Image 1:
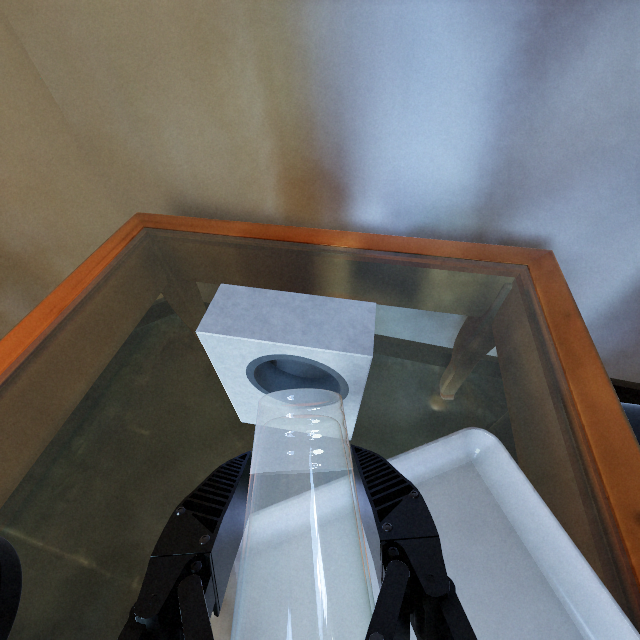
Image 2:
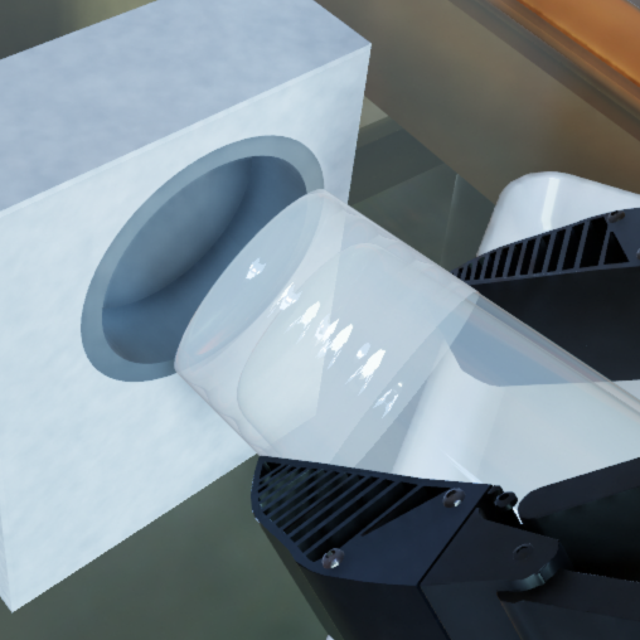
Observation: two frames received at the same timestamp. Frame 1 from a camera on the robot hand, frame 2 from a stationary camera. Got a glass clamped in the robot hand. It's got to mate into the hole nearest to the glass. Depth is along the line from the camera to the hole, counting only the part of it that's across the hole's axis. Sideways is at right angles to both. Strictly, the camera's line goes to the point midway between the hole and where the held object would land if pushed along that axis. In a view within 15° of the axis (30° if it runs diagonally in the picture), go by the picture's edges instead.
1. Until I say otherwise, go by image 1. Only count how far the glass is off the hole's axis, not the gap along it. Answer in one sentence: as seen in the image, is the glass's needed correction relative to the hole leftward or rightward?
Its needed correction is leftward.
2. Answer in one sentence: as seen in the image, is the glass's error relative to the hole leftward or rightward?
Its error is rightward.
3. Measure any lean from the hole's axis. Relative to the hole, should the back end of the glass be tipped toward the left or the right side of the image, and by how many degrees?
Toward the left side, 13.7 degrees
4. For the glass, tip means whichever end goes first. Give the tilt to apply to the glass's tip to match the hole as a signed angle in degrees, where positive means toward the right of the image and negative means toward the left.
+13.7°
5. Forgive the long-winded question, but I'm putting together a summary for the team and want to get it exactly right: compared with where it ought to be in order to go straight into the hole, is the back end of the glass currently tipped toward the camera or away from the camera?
Away
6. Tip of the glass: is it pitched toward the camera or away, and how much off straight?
Toward, 10.1°
